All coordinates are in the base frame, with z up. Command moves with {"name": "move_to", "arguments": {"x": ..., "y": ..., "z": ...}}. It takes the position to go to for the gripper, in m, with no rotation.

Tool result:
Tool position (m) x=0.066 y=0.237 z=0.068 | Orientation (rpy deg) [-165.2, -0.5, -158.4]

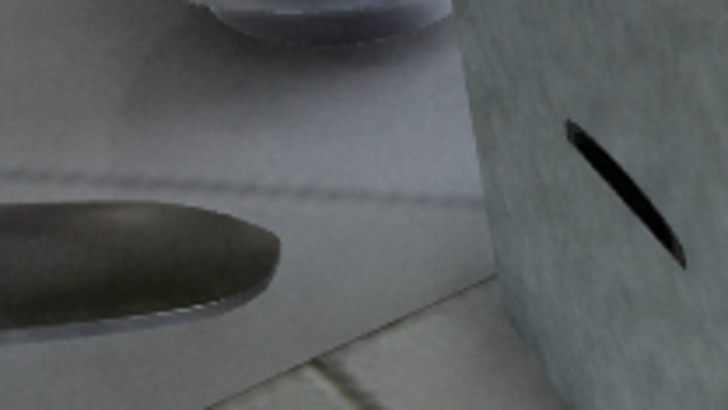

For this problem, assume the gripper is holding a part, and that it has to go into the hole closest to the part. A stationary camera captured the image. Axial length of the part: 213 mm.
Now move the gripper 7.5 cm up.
{"name": "move_to", "arguments": {"x": 0.066, "y": 0.237, "z": 0.143}}
